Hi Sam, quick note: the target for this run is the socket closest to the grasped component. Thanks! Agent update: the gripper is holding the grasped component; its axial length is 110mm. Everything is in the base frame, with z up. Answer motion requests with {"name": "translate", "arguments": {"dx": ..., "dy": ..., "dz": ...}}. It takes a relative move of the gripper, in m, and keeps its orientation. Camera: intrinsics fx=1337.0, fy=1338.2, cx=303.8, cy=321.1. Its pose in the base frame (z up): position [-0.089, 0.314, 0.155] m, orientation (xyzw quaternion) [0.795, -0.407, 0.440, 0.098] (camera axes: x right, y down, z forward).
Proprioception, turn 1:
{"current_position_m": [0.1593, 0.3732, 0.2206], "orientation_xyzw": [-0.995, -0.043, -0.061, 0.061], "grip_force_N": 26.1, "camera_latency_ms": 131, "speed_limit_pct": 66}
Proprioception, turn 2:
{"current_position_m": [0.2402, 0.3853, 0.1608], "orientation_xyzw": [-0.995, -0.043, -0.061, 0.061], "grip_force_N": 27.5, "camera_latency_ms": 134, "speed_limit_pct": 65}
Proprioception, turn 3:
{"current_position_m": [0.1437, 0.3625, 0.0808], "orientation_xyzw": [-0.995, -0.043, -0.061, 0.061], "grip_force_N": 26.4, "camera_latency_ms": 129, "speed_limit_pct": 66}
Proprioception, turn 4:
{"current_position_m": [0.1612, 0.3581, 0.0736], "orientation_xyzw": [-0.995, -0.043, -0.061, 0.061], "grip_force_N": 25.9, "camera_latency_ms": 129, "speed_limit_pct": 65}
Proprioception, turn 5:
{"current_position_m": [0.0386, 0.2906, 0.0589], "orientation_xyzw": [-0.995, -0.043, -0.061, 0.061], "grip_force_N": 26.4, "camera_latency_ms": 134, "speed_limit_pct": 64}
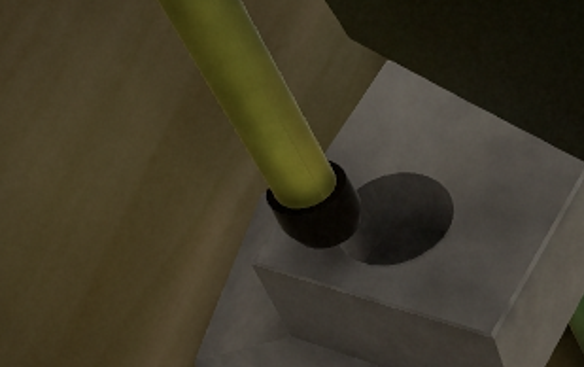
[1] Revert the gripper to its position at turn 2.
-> {"name": "translate", "arguments": {"dx": 0.2016, "dy": 0.0947, "dz": 0.1019}}
